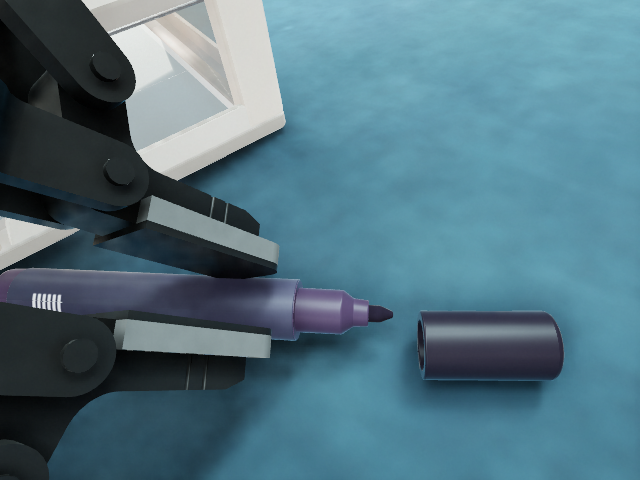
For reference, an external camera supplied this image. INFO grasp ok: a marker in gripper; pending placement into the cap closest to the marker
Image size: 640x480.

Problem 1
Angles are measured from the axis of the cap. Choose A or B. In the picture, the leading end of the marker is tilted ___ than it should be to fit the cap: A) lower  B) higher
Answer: A

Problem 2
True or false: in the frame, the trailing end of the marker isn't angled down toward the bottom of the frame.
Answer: True

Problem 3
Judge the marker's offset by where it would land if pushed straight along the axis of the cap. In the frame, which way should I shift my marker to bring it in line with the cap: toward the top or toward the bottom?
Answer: bottom
